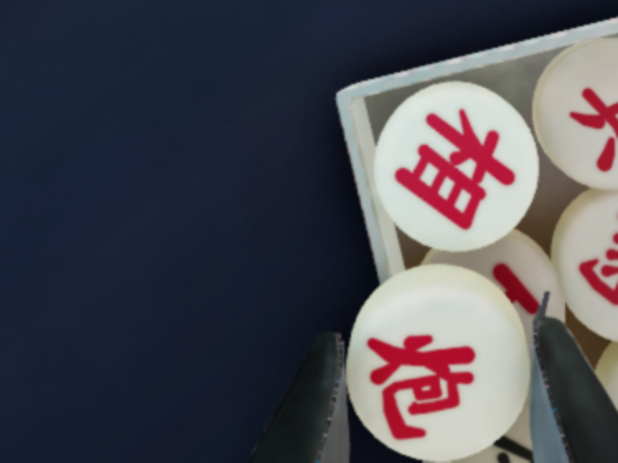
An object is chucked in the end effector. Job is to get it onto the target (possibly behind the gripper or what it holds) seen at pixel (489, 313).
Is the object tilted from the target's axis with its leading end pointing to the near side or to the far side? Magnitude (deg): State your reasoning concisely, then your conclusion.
Leading end at (438, 341)
10 mm back along its center line: (438, 384)
If it were straight, that would be at (438, 373)
The difference has a component of 11.2 px to the far side
At about 7.41 px/mm, that's 11.2 / 7.41 = 1.5 mm
Its back end leans asin(1.5 / 10) = 9° that way, so its leading end points to the near side
So: 9° to the near side
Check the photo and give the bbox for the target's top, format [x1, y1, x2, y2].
[413, 236, 565, 392]
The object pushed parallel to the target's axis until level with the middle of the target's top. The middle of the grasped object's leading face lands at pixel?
(438, 315)
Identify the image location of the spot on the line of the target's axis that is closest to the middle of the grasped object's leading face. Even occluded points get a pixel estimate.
(494, 340)
